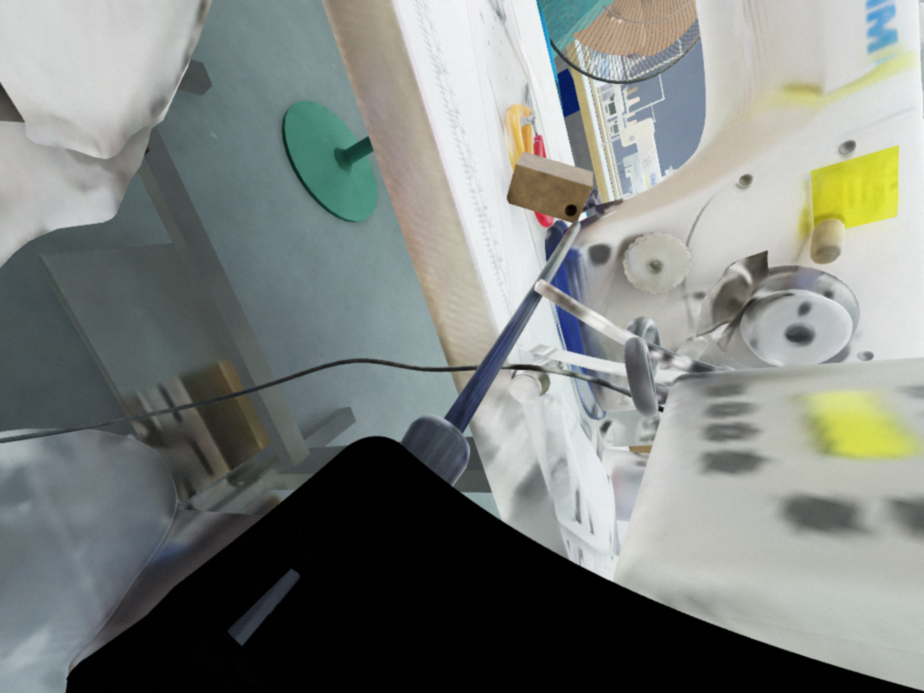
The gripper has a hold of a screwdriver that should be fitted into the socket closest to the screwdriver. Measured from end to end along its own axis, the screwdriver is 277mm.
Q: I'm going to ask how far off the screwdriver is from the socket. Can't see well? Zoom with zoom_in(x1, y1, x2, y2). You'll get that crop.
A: zoom_in(540, 170, 640, 270)
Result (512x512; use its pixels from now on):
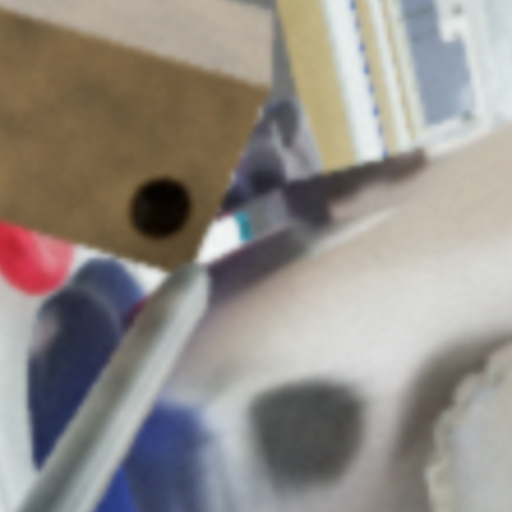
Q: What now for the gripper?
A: Swing the screwdriver's tail end 9.0 degrees right and 4.4 degrees to the far side, pivoting on its leading end. Move the screwdriver 5.4 mm left and 6.5 mm to the near side. Then guide it straight in.
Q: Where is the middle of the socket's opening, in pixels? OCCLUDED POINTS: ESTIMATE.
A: (160,209)
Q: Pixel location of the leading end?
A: (198,268)
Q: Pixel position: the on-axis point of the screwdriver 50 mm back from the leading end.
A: (109,403)
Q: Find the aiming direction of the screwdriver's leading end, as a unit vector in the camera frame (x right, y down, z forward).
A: [0.42, -0.54, 0.73]
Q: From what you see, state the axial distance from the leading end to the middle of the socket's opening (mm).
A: 2.0 mm
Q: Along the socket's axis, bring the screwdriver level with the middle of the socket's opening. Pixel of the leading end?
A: (198,262)
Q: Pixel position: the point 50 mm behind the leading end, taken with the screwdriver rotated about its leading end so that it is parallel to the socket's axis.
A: (181,444)
